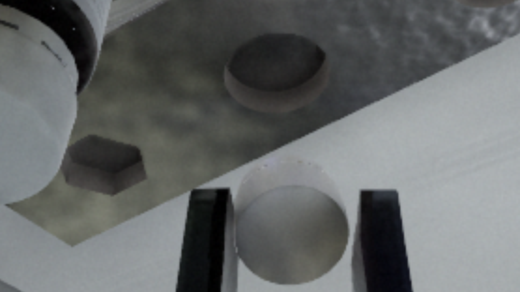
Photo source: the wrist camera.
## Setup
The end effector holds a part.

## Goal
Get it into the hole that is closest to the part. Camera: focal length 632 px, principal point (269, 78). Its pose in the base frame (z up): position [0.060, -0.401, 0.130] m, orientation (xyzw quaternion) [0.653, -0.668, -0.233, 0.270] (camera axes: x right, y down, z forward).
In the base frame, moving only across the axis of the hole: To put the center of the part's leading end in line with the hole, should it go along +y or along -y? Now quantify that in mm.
0.4 mm -y

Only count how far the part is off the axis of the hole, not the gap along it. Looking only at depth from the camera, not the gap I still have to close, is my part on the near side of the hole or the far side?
It's on the far side.

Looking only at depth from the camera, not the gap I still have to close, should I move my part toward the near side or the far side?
Toward the near side.

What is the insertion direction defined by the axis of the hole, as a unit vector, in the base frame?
[0.00, 0.00, -1.00]

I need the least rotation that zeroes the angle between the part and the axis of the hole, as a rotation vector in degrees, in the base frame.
[0, -24, 0]

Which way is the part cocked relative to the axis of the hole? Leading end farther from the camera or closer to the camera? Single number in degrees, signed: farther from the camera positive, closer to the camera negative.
24

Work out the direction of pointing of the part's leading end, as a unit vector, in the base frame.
[-0.41, -0.01, -0.91]

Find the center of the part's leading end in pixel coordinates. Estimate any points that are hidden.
(286, 200)

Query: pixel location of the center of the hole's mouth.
(277, 75)

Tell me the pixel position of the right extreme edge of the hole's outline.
(330, 69)

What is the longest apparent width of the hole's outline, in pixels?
106

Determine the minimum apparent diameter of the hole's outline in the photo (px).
80

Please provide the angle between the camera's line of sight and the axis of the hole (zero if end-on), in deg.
42

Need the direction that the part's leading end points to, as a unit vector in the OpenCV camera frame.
[-0.04, -0.30, 0.95]

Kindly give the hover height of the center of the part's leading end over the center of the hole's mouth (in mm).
36.1

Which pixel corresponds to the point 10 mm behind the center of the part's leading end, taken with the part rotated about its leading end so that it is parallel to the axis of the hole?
(290, 243)

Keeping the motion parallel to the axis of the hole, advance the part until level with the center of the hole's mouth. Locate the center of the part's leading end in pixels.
(275, 82)
